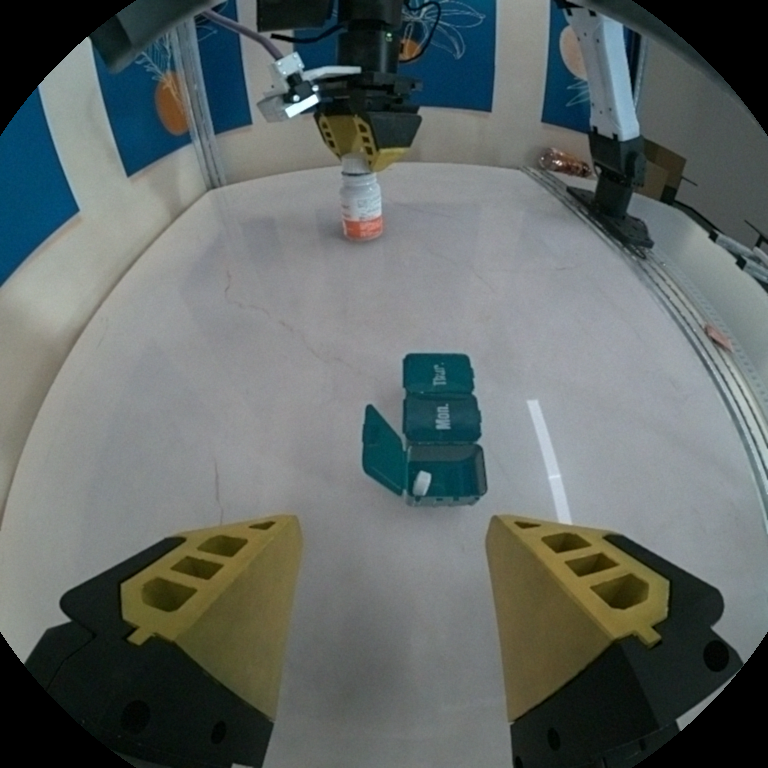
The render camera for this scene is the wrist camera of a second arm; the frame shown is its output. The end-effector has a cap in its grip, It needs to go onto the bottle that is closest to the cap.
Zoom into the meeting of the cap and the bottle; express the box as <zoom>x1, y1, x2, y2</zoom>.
<zoom>310, 100, 410, 200</zoom>
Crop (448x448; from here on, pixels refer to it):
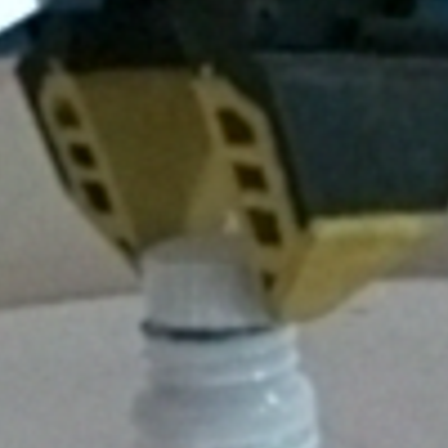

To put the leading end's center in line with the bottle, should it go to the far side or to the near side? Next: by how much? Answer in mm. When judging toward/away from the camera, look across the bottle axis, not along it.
Can't tell exactly from this view: somewhere between 11.0 mm to the near side and 8.0 mm to the far side. A closer look or another angle would help.

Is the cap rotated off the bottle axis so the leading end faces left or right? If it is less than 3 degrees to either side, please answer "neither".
neither
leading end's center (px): [237, 307]
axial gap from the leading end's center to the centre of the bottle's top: 3.3 mm
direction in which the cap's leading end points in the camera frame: [0.01, 0.60, 0.80]
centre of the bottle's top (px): [215, 317]
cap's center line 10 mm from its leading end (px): [235, 267]
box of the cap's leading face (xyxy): [145, 287, 330, 329]
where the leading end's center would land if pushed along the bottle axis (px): [238, 320]
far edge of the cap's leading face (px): [235, 287]
